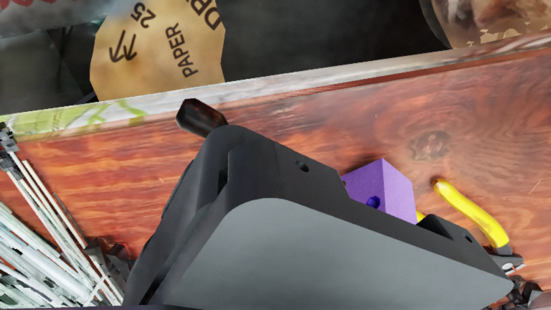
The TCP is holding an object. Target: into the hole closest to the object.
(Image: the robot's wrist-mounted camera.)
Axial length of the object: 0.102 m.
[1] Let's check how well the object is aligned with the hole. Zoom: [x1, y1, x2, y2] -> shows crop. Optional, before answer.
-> [310, 150, 410, 250]
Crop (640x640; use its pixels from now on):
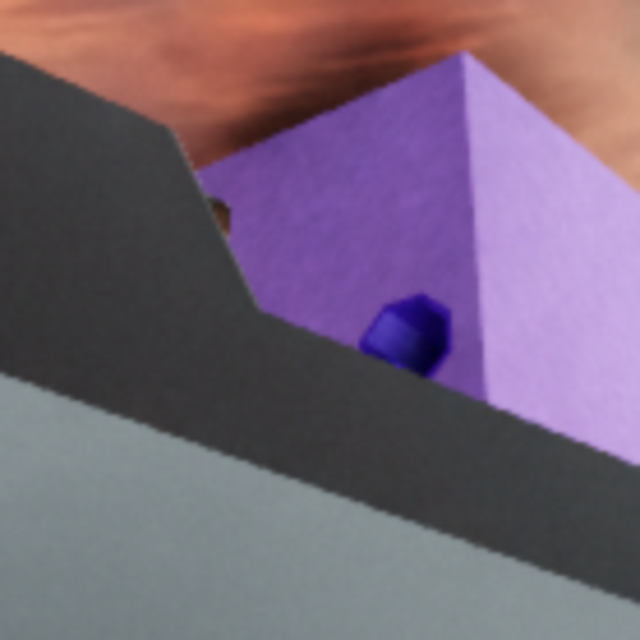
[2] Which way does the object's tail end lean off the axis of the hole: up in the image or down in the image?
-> Down
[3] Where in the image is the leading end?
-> [205, 235]
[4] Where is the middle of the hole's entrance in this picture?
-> [404, 345]
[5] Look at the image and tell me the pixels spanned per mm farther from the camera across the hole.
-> 7.4
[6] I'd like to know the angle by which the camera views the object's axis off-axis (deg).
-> 57°
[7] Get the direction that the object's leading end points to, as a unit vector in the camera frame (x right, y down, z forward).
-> [0.86, 0.41, 0.30]
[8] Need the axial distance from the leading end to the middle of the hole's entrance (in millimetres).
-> 28.4 mm
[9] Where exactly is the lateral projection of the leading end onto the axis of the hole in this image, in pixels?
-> [218, 214]
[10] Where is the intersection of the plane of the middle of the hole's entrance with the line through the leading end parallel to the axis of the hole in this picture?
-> [392, 364]
